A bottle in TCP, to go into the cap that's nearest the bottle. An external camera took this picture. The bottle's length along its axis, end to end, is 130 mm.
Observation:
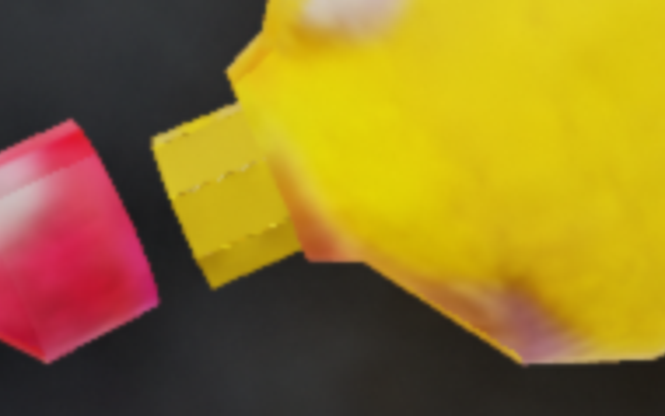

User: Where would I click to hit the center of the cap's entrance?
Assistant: (111, 213)
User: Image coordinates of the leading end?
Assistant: (182, 212)
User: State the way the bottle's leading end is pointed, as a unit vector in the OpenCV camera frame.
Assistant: [-0.91, 0.38, -0.13]
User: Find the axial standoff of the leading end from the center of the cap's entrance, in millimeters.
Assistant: 5.3
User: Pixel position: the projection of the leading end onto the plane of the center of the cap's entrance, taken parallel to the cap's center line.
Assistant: (129, 237)
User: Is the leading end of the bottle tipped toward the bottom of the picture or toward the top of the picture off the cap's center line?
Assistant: Up
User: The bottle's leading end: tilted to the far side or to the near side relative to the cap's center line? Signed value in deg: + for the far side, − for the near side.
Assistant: 14
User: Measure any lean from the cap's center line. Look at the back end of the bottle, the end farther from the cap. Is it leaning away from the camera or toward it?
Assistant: Toward it
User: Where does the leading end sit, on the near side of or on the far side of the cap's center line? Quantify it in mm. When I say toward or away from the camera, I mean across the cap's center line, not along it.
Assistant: Unclear from this view: probably between 12.0 mm to the near side and 0.0 mm. A closer look or another angle would help.
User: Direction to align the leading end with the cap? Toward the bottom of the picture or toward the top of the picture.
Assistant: Up
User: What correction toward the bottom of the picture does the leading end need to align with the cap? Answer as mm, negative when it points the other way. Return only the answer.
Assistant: -2.7
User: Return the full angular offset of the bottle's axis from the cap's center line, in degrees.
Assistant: 14
